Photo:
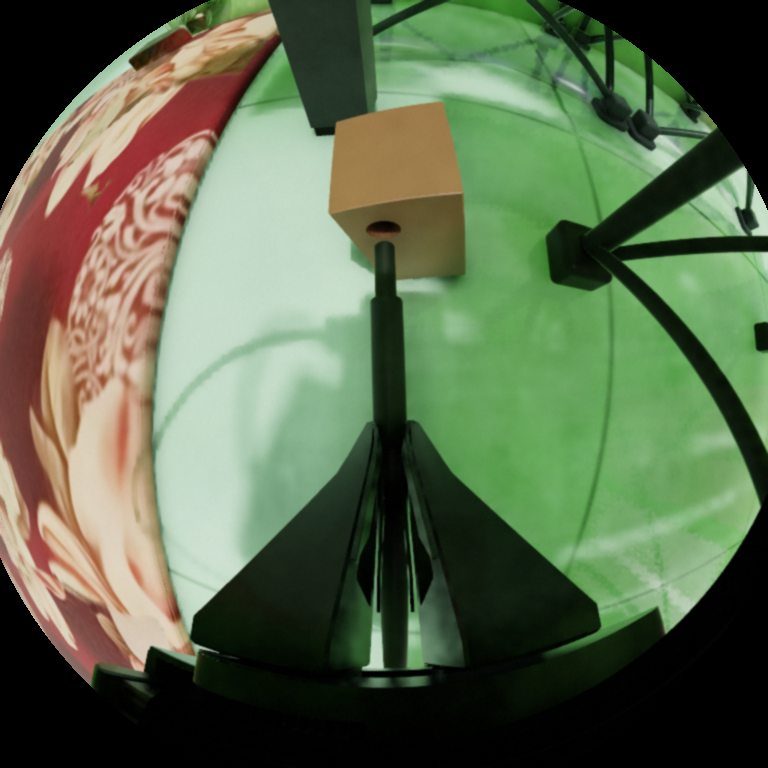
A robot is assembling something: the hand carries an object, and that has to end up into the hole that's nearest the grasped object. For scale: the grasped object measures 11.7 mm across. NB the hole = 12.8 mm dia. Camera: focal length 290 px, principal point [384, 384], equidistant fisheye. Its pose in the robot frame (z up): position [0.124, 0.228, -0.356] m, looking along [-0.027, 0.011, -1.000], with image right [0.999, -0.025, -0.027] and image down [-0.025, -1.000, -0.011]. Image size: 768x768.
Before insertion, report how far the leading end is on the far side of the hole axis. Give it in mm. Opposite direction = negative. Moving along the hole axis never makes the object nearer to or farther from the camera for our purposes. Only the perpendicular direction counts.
+5.5
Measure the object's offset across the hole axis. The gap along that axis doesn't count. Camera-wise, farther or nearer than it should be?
Farther
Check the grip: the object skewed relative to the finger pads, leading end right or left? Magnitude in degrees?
0 degrees
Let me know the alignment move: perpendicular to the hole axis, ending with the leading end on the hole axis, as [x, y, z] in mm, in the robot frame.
[0.0, 0.0, 5.5]
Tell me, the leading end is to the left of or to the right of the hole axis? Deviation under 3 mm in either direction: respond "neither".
neither
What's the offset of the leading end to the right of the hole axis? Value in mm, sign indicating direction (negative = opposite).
+0.1
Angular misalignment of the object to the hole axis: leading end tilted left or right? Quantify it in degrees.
0 degrees
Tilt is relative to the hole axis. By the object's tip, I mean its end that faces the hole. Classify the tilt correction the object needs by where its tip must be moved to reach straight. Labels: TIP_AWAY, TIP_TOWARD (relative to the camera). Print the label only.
TIP_TOWARD
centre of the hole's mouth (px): [383, 230]
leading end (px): [384, 245]
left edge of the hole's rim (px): [365, 230]
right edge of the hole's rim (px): [401, 229]
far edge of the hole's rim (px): [383, 238]
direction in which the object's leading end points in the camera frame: [-0.03, -1.00, 0.04]
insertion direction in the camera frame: [-0.02, -1.00, 0.01]
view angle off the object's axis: 60 degrees
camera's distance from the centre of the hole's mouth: 11.1 cm
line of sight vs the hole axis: 59 degrees
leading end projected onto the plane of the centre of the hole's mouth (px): [384, 237]
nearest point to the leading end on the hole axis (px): [383, 238]
